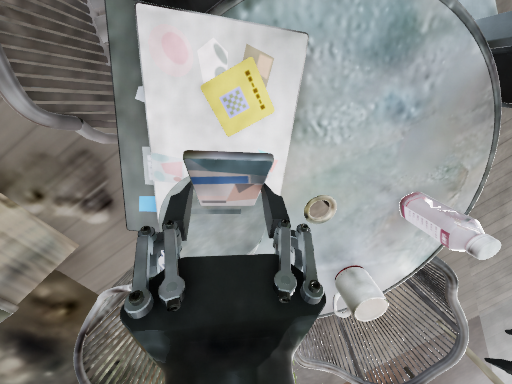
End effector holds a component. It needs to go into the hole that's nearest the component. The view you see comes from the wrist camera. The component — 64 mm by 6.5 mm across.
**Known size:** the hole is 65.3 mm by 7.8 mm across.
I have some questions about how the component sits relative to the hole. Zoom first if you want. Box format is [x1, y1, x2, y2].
[140, 90, 290, 240]
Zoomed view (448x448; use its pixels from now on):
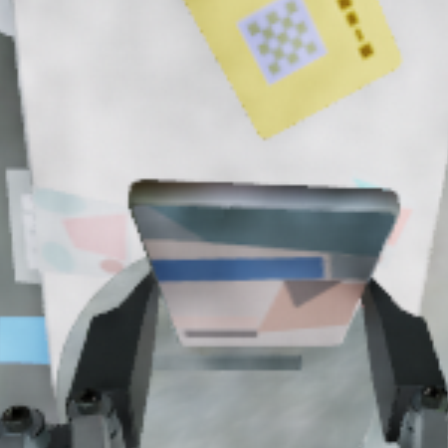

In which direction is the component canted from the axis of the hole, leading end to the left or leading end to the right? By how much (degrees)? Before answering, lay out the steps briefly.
Leading end at (261, 338)
50 mm back along its center line: (264, 290)
If it were straight, that would be at (262, 266)
The difference has a component of 0.2 px to the right
At about 3.11 px/mm, that's 0.2 / 3.11 = 0.1 mm
Its tail end leans asin(0.1 / 50) = 0° that way
Answer: 0°

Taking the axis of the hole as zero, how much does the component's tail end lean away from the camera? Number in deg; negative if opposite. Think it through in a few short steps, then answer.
Leading end at (261, 338)
50 mm back along its center line: (264, 290)
If it were straight, that would be at (262, 266)
The difference has a component of 22.5 px nearer to the camera
At about 2.57 px/mm, that's 22.5 / 2.57 = 8.8 mm
Its tail end leans asin(8.8 / 50) = 10° that way, so its leading end points further from the camera
Answer: -10

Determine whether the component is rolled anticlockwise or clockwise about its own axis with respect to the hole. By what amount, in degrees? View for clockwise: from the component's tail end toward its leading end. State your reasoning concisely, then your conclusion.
Across its leading end, its midline runs from (181, 338) to (338, 338)
Matched to the hole, that would run from (181, 337) to (338, 339)
So it's rolled about 1° anticlockwise
Answer: 1° anticlockwise

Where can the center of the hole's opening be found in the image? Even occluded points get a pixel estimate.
(225, 362)

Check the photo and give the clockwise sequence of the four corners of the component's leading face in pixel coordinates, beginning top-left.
(181, 330), (338, 331), (339, 346), (181, 346)

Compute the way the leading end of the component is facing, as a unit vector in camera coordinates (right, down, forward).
[-0.15, 0.36, 0.92]

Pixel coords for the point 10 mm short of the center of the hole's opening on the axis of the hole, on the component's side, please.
(224, 351)

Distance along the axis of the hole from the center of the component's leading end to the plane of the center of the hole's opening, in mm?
Unclear at this size: about 13 to 40 mm. A closer look would settle it.

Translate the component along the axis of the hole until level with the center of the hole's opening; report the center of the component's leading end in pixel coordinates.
(261, 363)
